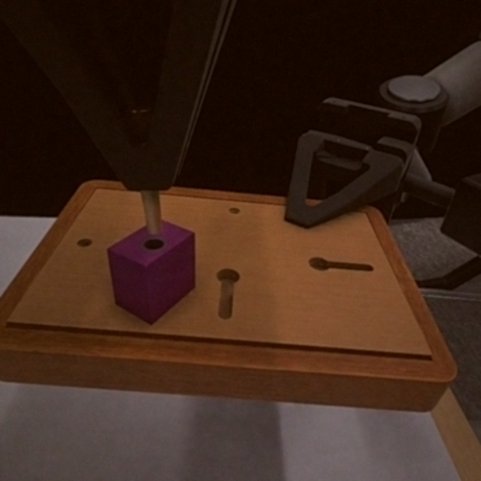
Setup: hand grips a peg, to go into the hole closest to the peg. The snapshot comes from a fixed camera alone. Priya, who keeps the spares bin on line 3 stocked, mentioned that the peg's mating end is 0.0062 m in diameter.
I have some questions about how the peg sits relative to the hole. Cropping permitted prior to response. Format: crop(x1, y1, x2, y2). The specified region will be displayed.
crop(100, 160, 200, 260)
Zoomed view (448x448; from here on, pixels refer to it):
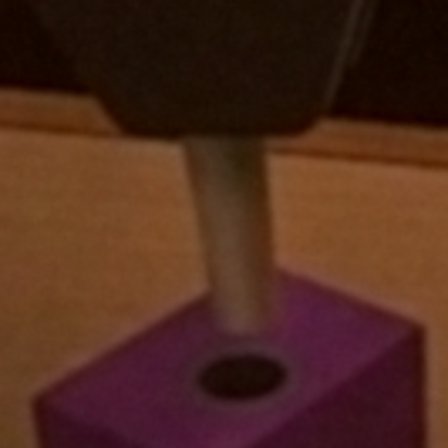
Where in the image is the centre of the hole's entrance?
[242, 377]
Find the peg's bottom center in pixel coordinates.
[247, 317]
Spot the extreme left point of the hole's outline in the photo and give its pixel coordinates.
[196, 380]
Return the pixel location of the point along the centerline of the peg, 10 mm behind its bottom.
[231, 197]
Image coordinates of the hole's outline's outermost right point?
[288, 373]
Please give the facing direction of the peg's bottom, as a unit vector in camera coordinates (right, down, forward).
[0.02, 0.88, 0.48]
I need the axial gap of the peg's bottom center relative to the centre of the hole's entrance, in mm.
5.5 mm
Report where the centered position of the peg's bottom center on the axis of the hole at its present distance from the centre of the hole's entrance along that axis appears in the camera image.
[237, 317]
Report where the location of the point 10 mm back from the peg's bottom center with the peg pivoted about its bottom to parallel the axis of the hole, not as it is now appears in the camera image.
[239, 202]
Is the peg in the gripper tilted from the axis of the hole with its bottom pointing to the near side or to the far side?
near side
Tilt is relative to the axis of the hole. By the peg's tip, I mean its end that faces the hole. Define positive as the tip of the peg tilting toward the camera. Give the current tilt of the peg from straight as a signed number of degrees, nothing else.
5
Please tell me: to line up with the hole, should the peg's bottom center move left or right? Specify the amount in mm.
left, 0.8 mm
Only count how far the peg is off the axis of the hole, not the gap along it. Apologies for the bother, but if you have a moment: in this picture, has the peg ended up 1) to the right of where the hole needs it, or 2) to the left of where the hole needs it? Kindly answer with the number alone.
1
